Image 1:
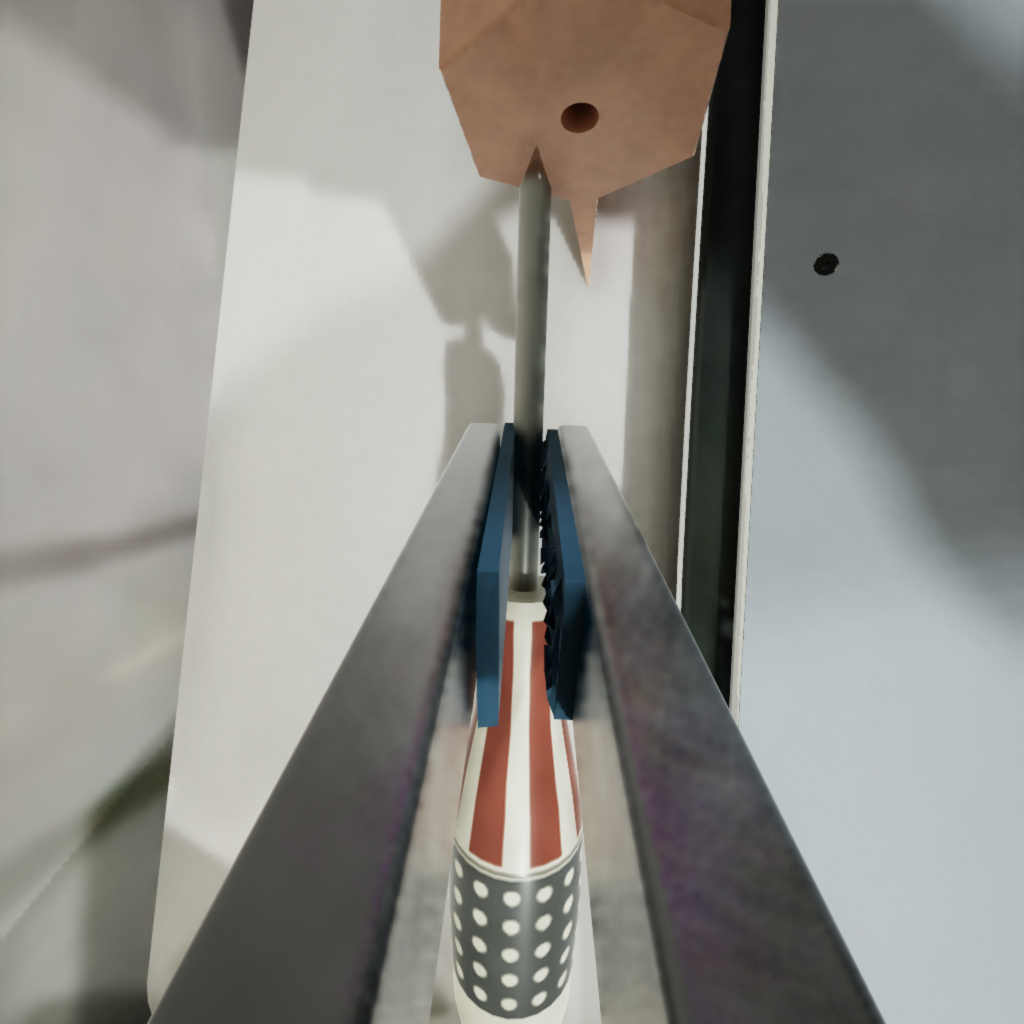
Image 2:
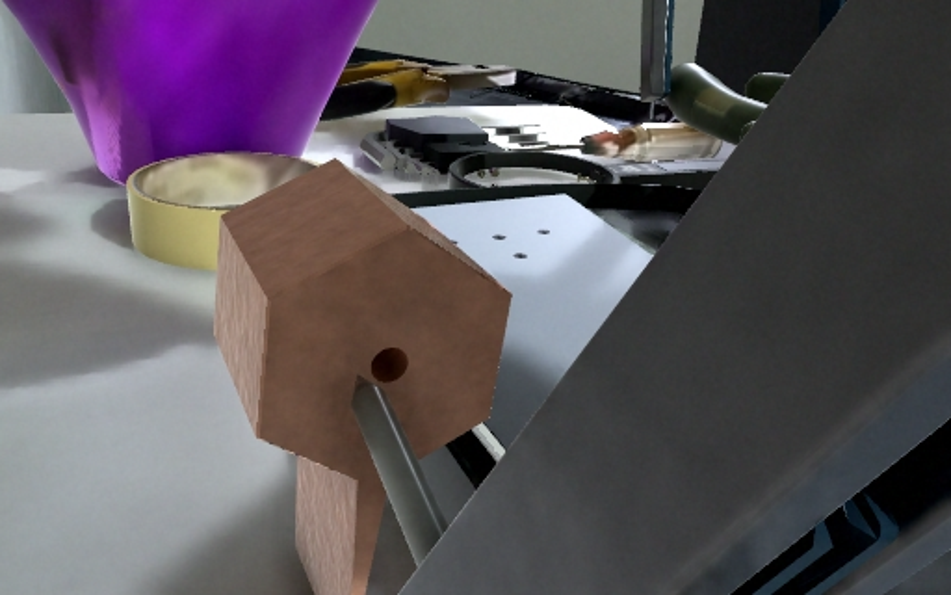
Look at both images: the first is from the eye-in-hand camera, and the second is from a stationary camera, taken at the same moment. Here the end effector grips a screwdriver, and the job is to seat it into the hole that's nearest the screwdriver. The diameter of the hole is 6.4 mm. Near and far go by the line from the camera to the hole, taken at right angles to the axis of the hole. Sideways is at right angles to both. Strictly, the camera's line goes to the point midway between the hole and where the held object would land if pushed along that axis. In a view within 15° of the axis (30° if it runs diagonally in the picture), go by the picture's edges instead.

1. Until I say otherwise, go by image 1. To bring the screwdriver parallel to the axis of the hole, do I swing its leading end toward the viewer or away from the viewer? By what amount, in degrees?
Away, 9°
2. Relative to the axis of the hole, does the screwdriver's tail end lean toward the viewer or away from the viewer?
Away
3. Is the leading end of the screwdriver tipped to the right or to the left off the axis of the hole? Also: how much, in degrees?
Right, 1°
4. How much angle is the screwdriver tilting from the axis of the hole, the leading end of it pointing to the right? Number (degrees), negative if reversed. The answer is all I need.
+1
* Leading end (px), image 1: x=536, y=144
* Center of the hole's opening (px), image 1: x=579, y=118
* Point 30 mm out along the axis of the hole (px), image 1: x=573, y=298
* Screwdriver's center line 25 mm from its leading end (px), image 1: x=531, y=300
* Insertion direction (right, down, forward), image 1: [0.03, -1.00, -0.03]
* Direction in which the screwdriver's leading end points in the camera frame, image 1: [0.03, -0.98, -0.19]
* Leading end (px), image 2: x=357, y=373
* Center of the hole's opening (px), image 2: x=389, y=365
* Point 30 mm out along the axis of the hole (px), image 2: x=463, y=464
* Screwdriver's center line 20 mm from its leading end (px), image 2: x=394, y=459
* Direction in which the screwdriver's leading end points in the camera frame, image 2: [-0.36, -0.53, 0.77]
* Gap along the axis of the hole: 0.43 cm
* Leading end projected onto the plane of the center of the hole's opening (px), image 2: x=348, y=361
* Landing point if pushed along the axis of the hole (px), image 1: x=537, y=118
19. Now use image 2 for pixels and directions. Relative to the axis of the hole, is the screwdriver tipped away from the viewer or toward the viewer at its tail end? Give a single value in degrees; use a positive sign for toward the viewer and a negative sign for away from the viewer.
-6
